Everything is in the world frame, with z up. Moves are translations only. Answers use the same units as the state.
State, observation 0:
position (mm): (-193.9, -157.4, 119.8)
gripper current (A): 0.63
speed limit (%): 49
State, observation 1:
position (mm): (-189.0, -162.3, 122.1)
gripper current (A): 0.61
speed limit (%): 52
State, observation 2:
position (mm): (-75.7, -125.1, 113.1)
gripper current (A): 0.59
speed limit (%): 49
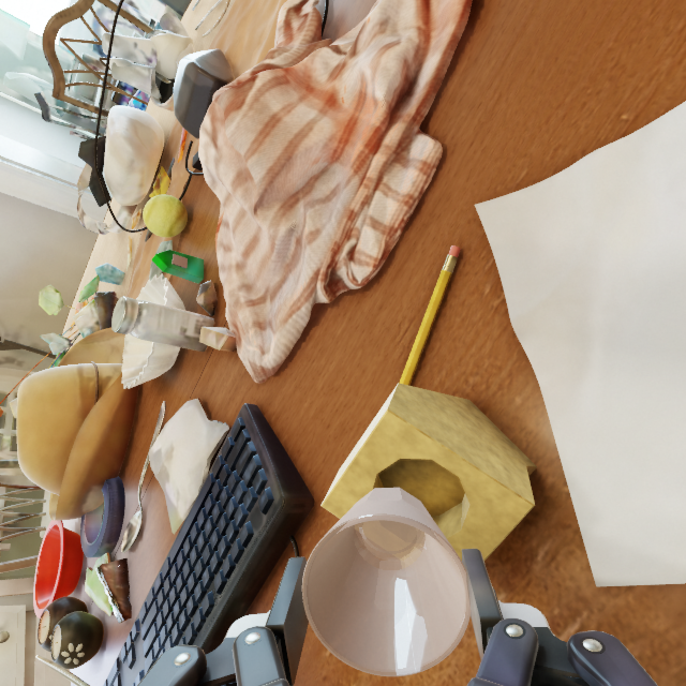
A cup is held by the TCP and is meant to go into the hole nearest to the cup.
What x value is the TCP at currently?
-75.7
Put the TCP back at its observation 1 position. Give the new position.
(-189.0, -162.3, 122.1)
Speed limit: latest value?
49%
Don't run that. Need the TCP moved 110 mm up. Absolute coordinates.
(-75.7, -125.1, 223.1)
